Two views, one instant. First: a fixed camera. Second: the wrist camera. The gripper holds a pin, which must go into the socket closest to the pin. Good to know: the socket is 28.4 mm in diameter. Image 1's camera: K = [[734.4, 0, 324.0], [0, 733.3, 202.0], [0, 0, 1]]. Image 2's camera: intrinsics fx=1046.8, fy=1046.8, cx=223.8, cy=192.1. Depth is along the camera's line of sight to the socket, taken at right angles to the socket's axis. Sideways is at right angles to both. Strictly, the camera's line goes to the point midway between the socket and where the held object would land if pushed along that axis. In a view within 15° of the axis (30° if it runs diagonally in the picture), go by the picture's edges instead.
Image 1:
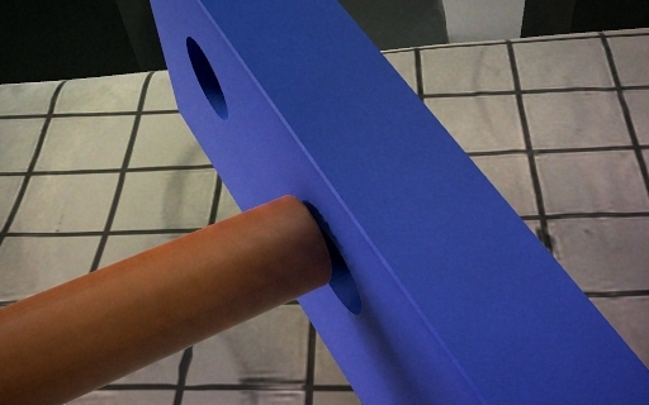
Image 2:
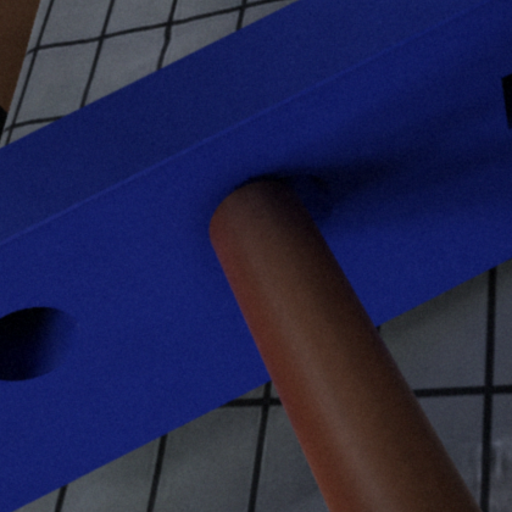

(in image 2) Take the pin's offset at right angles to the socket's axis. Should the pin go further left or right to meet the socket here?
right
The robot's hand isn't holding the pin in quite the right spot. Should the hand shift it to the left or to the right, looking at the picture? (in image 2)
It should shift it to the right.
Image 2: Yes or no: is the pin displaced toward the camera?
Yes
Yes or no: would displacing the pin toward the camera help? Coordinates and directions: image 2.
No
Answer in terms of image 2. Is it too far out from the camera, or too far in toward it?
Too far in toward the camera, 8 mm.
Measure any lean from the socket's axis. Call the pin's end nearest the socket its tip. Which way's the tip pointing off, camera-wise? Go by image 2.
Away from the camera.
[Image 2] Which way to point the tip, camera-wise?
Toward the camera.
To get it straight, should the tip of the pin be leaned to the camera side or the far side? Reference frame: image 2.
Lean it 7° to the camera side.
